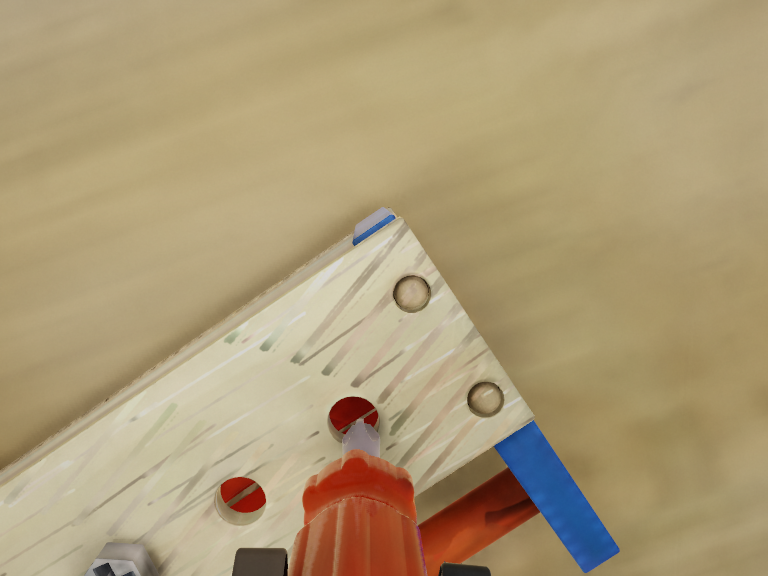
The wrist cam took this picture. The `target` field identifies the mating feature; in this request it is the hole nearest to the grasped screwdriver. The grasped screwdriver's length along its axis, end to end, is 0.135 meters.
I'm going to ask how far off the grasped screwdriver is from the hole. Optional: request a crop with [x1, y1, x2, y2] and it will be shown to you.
[310, 340, 440, 470]
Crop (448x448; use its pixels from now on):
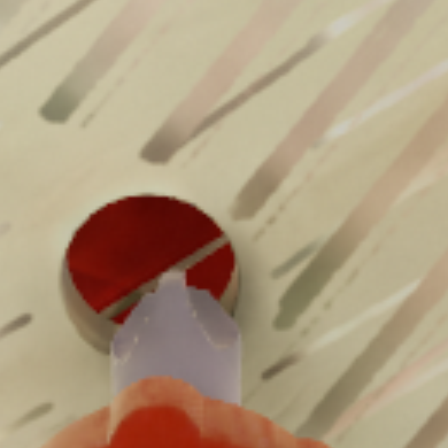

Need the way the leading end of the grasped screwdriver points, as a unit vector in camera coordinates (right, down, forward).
[-0.03, -0.13, 0.99]

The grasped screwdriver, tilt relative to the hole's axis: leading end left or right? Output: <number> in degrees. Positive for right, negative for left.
0

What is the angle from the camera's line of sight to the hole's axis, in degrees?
17 degrees

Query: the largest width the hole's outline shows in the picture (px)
177 px

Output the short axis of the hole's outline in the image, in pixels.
169 px

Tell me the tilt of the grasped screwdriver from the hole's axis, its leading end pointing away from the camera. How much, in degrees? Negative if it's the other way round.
0

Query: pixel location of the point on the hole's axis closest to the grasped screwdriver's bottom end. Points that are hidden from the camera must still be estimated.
(149, 281)

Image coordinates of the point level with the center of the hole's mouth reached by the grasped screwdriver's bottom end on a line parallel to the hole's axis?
(176, 298)

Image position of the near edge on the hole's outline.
(150, 194)

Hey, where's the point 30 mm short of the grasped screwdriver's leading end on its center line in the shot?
(176, 426)

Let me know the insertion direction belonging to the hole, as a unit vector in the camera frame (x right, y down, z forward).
[-0.03, -0.13, 0.99]

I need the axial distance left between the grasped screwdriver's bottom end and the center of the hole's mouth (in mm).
0 mm

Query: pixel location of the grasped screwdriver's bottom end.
(176, 298)

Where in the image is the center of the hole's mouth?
(149, 280)

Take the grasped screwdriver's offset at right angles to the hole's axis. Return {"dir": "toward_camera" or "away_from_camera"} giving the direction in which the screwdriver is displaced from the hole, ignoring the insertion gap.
{"dir": "away_from_camera"}

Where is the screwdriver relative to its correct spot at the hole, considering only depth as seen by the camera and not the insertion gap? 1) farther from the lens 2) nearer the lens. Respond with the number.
1

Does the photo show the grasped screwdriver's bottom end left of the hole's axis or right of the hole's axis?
Right

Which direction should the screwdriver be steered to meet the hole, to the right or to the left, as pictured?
It should be steered to the left.
